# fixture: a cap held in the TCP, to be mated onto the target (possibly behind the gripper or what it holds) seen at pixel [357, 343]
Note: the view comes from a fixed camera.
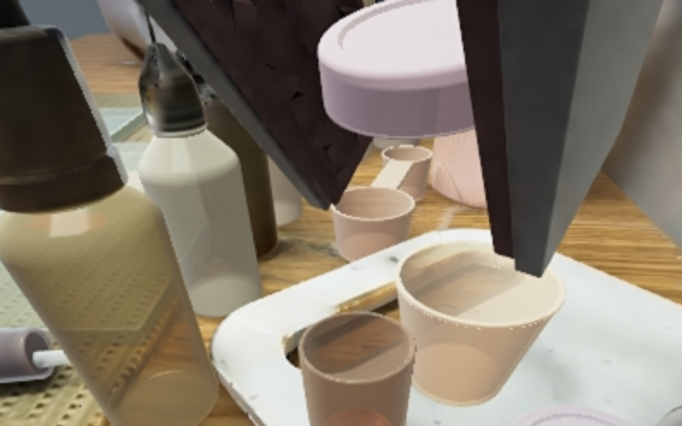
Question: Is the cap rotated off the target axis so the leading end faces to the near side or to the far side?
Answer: Far side
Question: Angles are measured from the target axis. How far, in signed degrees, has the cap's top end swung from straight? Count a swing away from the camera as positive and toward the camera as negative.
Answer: -10°
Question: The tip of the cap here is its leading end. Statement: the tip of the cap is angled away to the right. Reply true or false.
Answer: true
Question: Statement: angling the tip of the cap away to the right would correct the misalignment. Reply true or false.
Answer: false
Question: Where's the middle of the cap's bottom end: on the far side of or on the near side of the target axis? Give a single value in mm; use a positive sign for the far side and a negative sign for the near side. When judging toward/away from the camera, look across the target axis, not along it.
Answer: -0.9
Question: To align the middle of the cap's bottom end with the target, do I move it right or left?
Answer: Left
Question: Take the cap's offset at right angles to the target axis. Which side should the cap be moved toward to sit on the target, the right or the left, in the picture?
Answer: left
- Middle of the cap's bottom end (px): (426, 89)
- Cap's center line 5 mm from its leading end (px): (427, 32)
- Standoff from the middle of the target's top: 37.5 mm
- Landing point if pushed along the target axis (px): (400, 348)
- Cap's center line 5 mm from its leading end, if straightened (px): (432, 30)
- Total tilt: 11°
